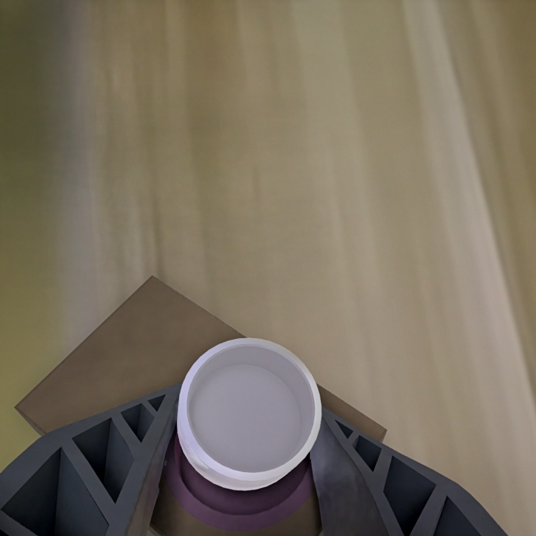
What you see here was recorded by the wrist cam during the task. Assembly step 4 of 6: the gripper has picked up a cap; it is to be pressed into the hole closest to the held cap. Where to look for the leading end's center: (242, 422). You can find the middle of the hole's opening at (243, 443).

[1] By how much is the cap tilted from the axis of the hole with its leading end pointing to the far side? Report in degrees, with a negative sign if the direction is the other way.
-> 10.3
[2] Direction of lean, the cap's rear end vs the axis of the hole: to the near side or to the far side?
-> near side
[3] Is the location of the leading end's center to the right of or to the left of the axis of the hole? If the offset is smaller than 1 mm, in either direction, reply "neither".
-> neither
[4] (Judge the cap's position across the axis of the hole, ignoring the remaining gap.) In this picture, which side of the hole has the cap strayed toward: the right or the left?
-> It has strayed toward the right.
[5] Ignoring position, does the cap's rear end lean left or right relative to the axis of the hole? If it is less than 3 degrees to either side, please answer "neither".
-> right
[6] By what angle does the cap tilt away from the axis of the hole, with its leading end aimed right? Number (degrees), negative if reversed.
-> -8.5
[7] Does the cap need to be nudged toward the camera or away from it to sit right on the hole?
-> Toward it
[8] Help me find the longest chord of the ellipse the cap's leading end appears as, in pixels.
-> 132 px
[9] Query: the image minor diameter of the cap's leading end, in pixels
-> 129 px
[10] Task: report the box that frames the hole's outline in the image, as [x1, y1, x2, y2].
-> [174, 380, 311, 515]
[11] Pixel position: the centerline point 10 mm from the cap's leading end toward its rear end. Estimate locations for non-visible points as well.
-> (248, 410)
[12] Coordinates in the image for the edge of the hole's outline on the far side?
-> (233, 380)
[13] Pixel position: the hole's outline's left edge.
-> (174, 454)
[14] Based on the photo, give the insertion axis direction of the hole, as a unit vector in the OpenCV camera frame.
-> [0.02, 0.59, 0.81]
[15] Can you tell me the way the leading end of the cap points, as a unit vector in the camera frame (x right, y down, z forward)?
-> [-0.16, 0.46, 0.88]
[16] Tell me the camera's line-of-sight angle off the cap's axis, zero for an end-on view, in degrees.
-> 14.4 degrees
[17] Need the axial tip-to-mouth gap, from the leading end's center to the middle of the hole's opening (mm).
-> 6.2 mm
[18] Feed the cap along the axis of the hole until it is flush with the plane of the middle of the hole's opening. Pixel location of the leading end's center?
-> (244, 432)
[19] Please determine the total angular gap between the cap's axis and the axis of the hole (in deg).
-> 13.3 degrees
